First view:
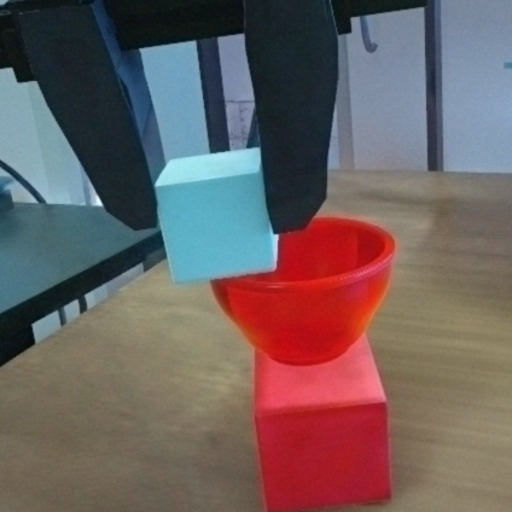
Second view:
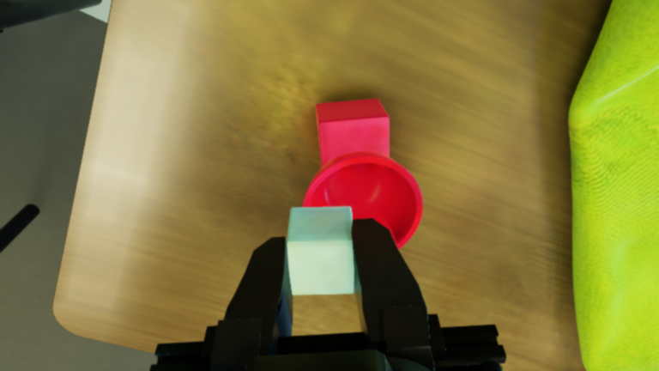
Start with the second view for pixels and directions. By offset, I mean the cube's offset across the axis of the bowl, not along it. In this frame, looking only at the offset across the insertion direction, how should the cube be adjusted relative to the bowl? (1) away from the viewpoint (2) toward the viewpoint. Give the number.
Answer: 2
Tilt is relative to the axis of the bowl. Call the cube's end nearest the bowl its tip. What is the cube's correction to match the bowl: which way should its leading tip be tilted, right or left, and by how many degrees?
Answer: Left, 4 degrees
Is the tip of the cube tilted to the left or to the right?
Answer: The tip is tilted to the right.
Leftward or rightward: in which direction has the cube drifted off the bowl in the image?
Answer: Leftward
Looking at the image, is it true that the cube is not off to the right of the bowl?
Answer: Yes
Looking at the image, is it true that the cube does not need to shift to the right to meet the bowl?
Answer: No
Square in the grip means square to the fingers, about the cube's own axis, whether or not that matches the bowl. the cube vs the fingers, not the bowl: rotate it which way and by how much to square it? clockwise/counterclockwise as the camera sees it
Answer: counterclockwise, 3°
